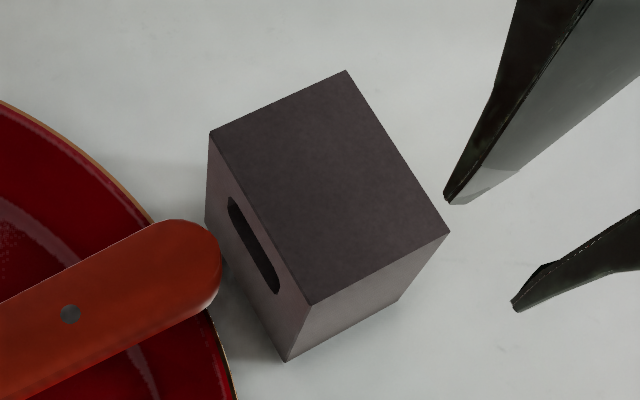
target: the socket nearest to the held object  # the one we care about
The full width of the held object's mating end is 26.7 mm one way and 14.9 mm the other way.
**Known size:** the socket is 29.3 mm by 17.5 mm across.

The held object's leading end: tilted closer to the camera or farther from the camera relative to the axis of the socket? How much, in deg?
0°
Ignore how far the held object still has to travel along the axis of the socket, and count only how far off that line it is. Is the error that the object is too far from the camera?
Yes
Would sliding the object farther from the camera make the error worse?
Yes
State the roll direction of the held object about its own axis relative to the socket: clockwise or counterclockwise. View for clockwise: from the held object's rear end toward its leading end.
Clockwise
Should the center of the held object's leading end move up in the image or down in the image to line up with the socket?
Down
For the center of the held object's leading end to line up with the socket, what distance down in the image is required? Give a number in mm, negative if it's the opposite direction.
4
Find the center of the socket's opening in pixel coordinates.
(252, 245)
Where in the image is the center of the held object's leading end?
(215, 247)
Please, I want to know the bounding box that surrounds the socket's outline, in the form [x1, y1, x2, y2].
[227, 196, 279, 294]
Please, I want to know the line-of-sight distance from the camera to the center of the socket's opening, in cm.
26.0 cm
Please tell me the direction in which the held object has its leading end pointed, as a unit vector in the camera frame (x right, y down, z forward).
[0.85, -0.44, 0.30]
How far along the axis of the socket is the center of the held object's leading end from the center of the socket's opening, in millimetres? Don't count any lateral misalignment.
9 mm
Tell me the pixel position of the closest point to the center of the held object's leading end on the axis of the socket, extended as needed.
(224, 260)
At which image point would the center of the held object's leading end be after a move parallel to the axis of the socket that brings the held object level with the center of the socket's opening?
(243, 234)
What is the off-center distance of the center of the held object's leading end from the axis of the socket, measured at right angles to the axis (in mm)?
6
